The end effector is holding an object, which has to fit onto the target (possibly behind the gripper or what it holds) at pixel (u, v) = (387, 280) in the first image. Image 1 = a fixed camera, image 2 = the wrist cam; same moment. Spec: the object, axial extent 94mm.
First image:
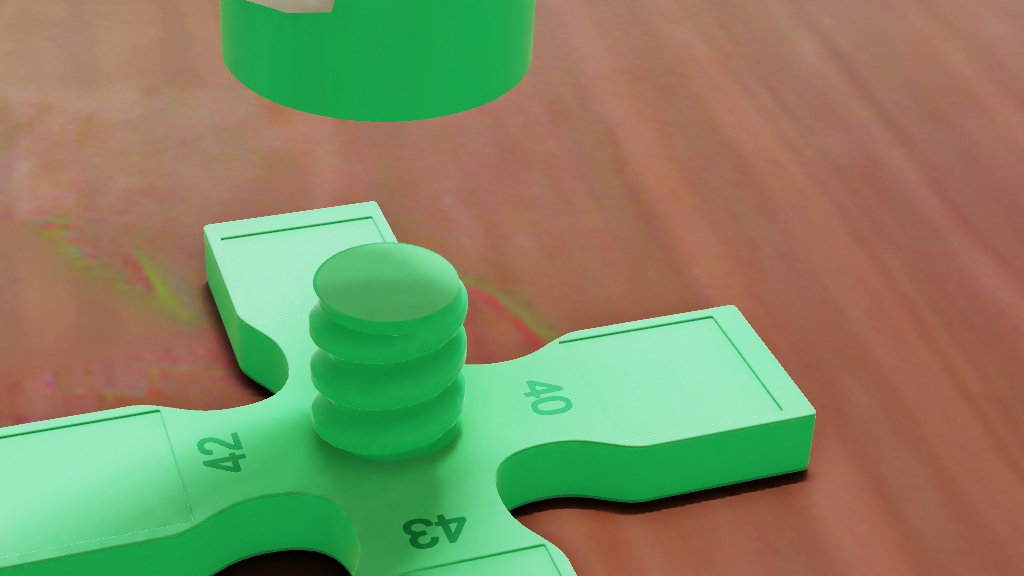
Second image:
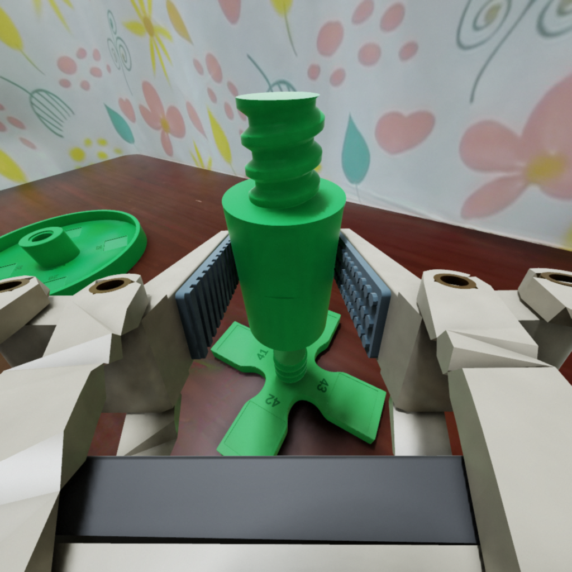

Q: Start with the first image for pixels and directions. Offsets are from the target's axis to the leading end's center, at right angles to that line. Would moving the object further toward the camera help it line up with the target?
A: No
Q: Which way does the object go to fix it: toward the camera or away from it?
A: Away from the camera, 1.5 mm.
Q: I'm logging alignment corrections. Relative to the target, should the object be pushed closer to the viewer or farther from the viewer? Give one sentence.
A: It should be pushed farther from the viewer.
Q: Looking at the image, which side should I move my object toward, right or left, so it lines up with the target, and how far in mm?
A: Right, 1.2 mm
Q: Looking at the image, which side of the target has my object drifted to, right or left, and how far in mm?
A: Left, 1.2 mm
